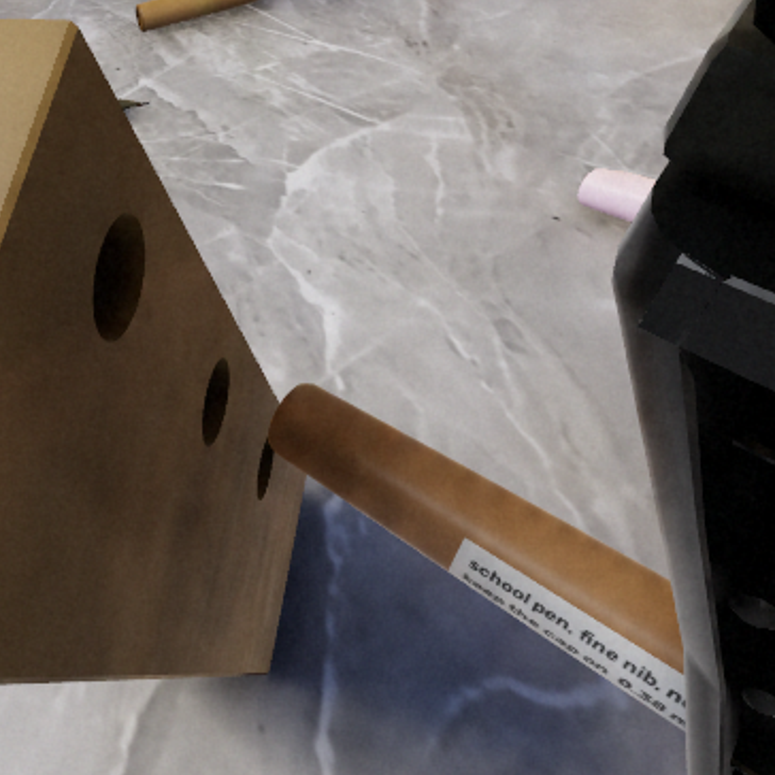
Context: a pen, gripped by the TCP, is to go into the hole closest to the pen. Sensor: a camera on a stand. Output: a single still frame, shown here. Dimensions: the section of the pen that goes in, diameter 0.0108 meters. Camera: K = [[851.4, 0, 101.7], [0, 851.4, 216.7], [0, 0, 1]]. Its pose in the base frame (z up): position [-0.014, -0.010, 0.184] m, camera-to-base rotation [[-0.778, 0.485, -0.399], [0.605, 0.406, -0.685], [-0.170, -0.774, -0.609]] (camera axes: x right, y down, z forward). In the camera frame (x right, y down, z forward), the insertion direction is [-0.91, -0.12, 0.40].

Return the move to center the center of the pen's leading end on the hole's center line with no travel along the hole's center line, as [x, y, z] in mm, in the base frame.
[0.1, 0.1, -0.8]

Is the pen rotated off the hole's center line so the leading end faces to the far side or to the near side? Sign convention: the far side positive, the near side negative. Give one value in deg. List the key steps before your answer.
If it were straight, the pen would be seen about 80° from end-on
It's seen about 74° from end-on
Its tail end leans 80 - 74 = 6° to the near side, so its leading end points to the far side
Answer: 6

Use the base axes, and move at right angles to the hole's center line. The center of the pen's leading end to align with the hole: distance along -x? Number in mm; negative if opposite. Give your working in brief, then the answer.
Move toward the bottom of the picture ≈ 0.6 mm, along [0.70, 0.39, -0.60]
Move to the far side ≈ 0.6 mm, along [-0.53, -0.29, -0.80]
x: 0.6 × 0.7 + 0.6 × -0.53 = 0.1 mm
Answer: -0.1

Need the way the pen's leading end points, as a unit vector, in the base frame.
[0.17, -0.98, 0.11]

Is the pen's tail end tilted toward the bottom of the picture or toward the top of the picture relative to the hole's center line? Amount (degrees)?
20° down

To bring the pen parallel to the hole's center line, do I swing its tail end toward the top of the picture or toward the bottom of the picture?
up

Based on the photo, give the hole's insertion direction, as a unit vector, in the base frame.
[0.49, -0.87, 0.00]

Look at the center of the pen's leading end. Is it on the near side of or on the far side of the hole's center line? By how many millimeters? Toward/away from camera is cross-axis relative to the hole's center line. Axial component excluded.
0.6 mm to the near side
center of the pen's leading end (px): (282, 410)
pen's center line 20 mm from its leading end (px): (435, 504)
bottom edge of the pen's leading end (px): (264, 444)
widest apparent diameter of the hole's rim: 90 px
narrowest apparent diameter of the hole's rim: 22 px
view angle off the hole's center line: 76°
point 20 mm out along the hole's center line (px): (376, 436)
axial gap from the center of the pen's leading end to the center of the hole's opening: 8.7 mm
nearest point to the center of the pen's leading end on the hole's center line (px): (282, 416)
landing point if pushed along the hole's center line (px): (216, 396)
